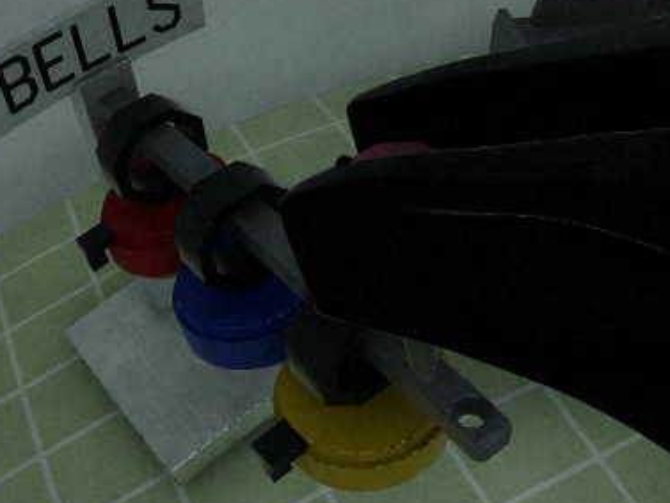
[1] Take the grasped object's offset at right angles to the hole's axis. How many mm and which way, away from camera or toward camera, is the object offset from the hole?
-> 0.9 mm away from the camera.

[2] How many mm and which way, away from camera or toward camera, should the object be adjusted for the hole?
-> 0.9 mm toward the camera.

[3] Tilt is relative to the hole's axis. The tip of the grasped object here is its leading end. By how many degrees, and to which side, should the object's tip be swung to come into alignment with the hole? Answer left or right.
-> 7 degrees, left

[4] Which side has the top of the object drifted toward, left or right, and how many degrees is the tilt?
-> Left, 7°

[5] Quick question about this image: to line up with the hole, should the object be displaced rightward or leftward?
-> It should be displaced rightward.

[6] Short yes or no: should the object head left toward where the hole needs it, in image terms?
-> No

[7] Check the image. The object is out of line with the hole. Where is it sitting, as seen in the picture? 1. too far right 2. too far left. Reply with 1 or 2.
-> 2
